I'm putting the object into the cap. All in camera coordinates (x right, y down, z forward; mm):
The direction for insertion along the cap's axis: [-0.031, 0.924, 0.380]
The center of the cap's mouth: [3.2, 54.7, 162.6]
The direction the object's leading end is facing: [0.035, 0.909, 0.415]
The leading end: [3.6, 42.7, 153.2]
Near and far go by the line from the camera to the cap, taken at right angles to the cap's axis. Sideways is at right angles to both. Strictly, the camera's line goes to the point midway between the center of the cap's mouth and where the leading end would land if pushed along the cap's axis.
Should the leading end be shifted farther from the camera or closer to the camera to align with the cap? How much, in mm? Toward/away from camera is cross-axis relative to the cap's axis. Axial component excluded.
farther, 4.1 mm
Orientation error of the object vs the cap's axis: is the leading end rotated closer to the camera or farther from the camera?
farther
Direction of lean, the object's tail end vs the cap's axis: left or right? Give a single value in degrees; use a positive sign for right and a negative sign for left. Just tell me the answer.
-4
